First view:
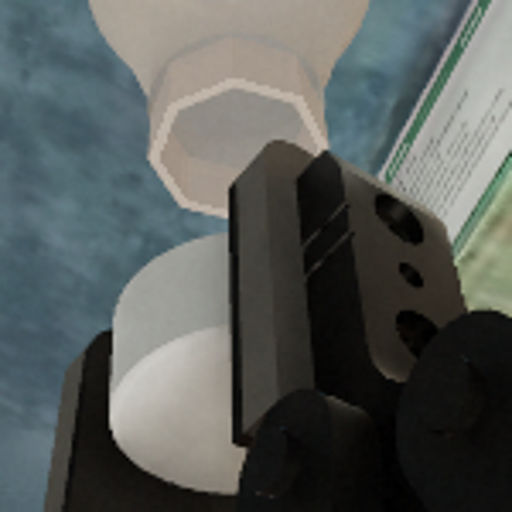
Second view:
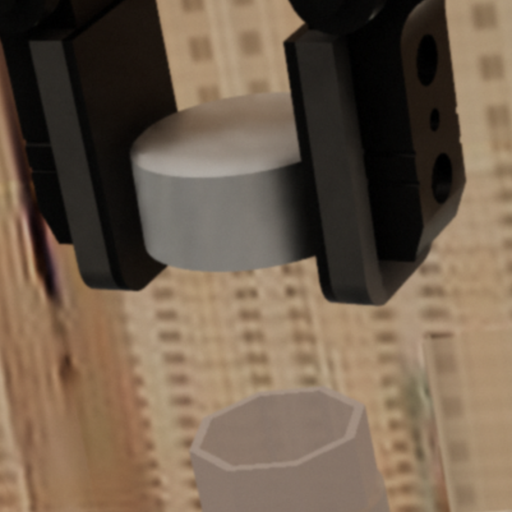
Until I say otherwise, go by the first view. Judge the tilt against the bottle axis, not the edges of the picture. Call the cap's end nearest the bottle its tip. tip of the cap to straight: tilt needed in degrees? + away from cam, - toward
+3°
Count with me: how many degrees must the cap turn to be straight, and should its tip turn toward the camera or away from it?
3 degrees, away from the camera.
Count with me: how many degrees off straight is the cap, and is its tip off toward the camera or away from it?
3 degrees, toward the camera.
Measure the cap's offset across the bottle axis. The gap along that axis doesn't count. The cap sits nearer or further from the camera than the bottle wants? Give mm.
Further, 2.8 mm.
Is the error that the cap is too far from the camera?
Yes
